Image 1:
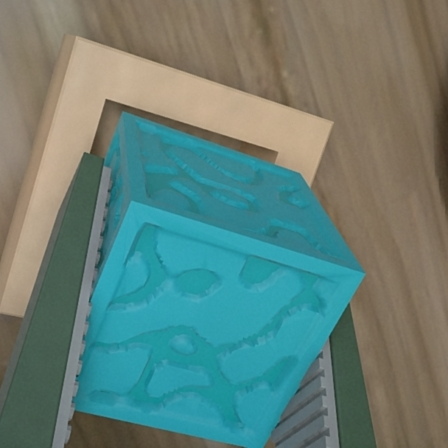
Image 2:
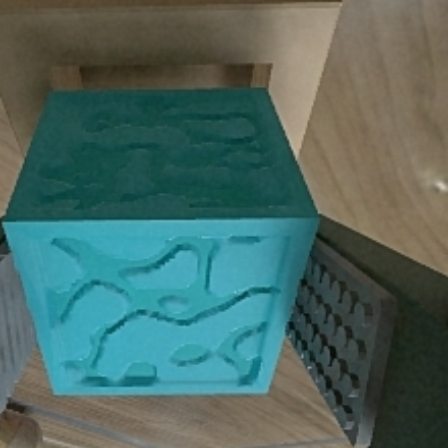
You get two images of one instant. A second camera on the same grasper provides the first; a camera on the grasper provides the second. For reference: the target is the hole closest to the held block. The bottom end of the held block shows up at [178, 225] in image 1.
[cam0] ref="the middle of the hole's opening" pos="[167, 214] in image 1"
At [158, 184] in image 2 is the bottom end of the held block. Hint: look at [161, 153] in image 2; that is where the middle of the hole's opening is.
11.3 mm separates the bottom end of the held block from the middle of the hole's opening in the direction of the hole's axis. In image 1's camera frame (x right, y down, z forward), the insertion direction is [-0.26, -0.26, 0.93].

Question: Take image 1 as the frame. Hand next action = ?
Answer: Tilt the held block's back end 8° to the right and 11° toward the top of the picture, pivoting on its leading end. Then slide it straight in.
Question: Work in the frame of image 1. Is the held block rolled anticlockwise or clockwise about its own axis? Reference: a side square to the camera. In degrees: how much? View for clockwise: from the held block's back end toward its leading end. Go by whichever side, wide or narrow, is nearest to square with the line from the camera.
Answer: 33° clockwise
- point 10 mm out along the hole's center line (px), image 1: [176, 224]
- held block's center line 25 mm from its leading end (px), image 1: [189, 274]
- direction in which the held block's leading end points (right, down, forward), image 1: [-0.12, -0.45, 0.88]
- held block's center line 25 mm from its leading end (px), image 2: [159, 243]
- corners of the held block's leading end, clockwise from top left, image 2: [49, 90], [266, 87], [239, 254], [77, 255]
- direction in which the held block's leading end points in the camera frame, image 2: [0.00, -0.73, 0.68]
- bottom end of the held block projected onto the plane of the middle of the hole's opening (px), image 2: [160, 154]
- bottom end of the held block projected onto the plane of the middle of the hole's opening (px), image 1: [168, 214]
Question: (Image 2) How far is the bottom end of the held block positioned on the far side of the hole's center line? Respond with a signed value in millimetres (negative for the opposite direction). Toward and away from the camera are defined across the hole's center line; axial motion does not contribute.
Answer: 0
